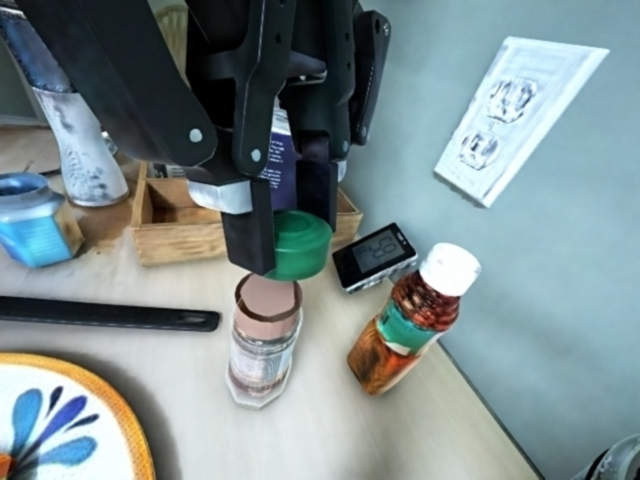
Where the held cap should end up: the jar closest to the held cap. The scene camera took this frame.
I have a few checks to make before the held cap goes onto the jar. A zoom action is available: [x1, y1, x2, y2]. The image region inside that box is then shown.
[210, 200, 350, 340]
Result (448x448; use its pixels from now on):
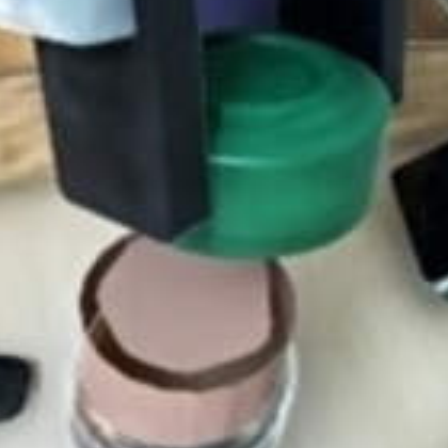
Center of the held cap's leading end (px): (245, 178)
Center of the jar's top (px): (190, 293)
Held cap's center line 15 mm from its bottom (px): (249, 91)
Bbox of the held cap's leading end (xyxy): [110, 115, 374, 261]
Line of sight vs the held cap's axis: 57 degrees
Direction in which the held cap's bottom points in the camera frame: [-0.10, 0.87, 0.48]
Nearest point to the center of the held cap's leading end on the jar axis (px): (203, 193)
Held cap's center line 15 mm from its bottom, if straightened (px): (259, 102)
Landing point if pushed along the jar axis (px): (227, 275)

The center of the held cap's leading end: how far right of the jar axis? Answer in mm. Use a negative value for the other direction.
+6

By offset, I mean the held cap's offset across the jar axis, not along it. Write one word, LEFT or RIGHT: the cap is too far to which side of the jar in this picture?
RIGHT

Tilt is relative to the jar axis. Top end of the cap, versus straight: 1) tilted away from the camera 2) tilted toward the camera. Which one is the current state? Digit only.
1

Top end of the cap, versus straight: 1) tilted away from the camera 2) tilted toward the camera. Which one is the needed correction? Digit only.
2

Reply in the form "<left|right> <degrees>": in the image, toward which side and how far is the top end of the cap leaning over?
left 6

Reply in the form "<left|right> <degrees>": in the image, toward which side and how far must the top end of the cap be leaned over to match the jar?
right 6

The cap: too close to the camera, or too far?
Too far

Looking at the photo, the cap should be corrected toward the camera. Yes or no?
Yes
